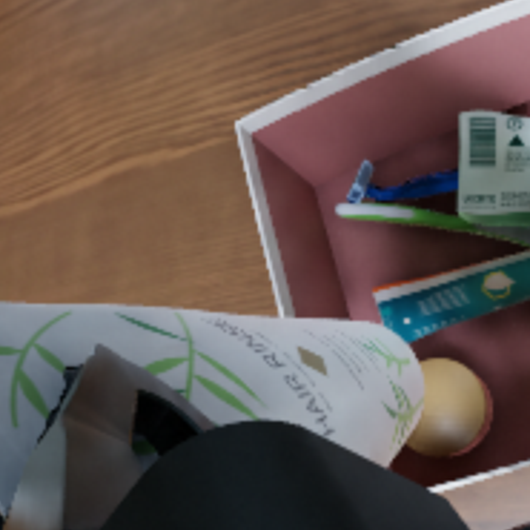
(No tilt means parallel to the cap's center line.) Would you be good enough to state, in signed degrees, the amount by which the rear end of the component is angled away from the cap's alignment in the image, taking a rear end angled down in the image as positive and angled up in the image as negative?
+10°
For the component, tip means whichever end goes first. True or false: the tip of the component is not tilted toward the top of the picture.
False
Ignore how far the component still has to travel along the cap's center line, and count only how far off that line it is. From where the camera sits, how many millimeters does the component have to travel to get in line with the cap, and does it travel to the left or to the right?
6.0 mm, to the right
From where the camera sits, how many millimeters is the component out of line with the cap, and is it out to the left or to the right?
6.0 mm, to the left
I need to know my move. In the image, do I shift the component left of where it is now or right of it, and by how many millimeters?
Right of it, 6.0 mm
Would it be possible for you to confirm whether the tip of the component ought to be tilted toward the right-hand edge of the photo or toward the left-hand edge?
It ought to be tilted toward the right-hand edge.
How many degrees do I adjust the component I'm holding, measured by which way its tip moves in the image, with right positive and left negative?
6°
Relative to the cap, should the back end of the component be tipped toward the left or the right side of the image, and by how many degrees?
Toward the left side, 6 degrees
